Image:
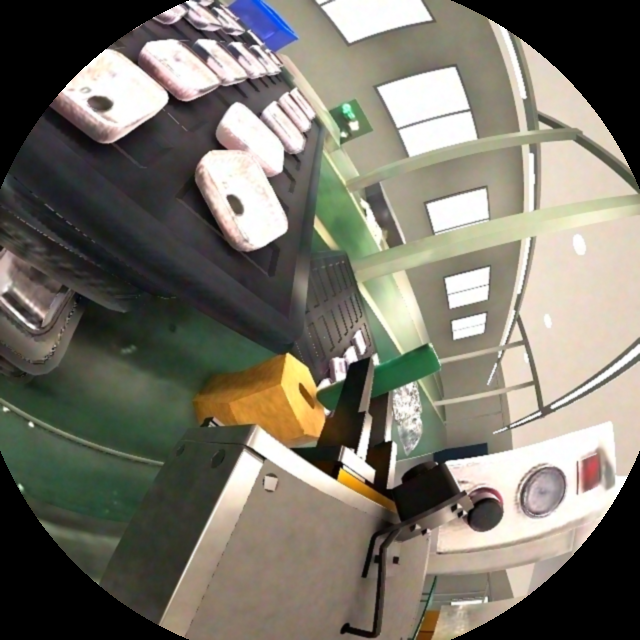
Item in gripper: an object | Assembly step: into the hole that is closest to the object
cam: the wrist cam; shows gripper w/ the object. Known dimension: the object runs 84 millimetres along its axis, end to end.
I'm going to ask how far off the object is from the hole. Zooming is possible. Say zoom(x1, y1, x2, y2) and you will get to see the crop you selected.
zoom(270, 330, 440, 500)
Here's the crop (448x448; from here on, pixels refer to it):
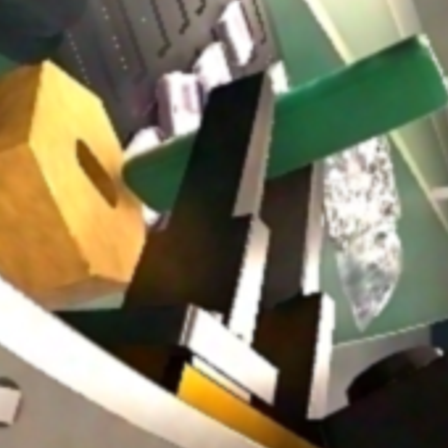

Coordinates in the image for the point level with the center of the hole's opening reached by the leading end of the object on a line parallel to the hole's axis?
[127, 191]

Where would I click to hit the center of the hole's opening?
[97, 174]

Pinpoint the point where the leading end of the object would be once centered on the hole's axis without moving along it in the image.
[111, 168]

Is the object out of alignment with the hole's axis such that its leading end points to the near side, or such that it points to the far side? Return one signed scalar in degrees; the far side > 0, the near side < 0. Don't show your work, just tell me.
13.9

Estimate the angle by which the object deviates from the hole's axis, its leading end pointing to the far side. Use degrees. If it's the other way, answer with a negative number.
13.9

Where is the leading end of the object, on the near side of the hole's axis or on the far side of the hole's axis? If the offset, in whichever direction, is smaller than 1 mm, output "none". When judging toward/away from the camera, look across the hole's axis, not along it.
far side

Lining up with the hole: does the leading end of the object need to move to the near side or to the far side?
near side

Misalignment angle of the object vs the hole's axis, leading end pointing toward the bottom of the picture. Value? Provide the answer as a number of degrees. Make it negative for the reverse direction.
-1.0

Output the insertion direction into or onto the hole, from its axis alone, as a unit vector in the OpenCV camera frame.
[-0.89, 0.41, 0.17]

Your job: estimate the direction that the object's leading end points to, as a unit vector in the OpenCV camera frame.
[-0.81, 0.43, 0.40]

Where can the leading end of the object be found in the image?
[141, 186]

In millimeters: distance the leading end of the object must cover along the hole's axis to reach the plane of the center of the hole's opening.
4.0 mm
